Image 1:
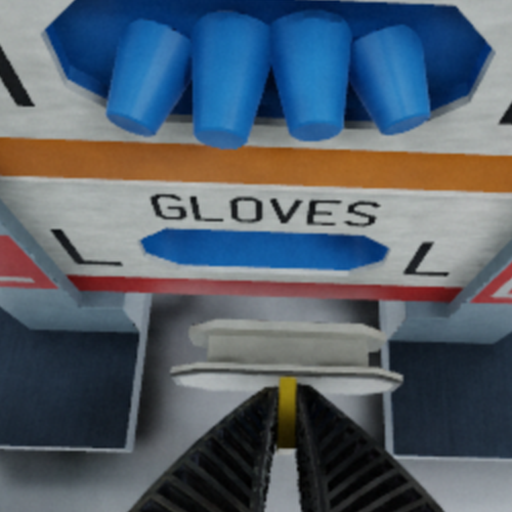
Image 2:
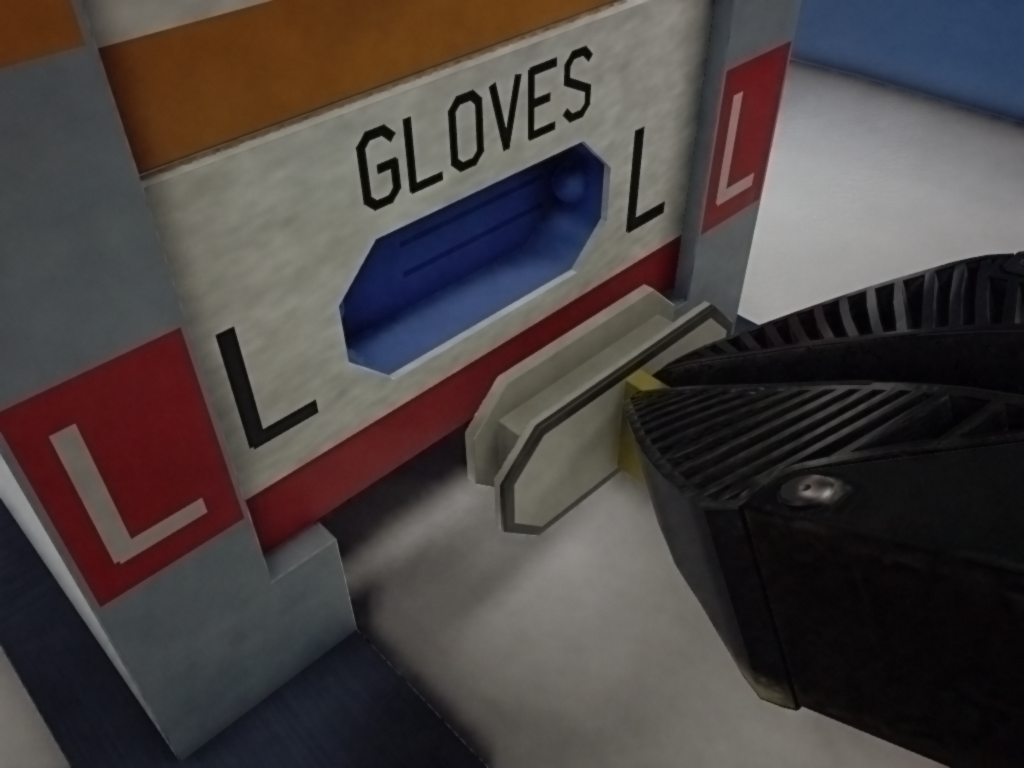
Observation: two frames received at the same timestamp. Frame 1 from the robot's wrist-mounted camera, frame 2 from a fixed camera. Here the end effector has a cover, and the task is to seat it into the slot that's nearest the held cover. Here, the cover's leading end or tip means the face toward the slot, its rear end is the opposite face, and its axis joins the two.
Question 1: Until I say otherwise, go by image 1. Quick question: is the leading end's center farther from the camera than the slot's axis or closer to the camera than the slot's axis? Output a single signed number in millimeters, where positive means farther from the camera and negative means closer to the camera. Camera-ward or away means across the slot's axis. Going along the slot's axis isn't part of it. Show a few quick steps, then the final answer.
Image 1: leading end at (287, 334), slot at (264, 253)
Image 2: leading end at (571, 382), slot at (489, 258)
Let g be the gap along the axis, d the offset away from image 1's camera, and s the offset to the right in image 1
s ≈ 6.2 mm
In image 1 it looks 20.8 mm out along the axis: 0.93 g + 0.38 d - 0.01 s = 20.8
In image 2 it looks 11.7 mm across the axis (down is positive): 0.7 d - 0.71 s = 11.7
Solving: g = 13.0 mm, d = 23.0 mm
=> 23.0

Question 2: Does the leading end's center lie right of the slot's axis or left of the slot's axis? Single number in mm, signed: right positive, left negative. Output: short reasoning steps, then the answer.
Leading end at (287, 334), slot at (264, 253)
Gap along the axis ≈ 13.1 mm
Pushed straight in, it lands at (288, 286)
Its miss has a component of 24.6 px right
Scale that way ≈ 3.94 px/mm
Offset = 24.6 / 3.94 = 6.2 mm
=> 6.2
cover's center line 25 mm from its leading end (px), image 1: (285, 434)
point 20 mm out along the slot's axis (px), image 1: (261, 337)
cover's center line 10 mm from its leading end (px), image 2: (615, 410)
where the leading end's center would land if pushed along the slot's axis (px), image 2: (519, 349)

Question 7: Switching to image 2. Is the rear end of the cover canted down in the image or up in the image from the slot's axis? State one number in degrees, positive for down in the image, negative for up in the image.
0
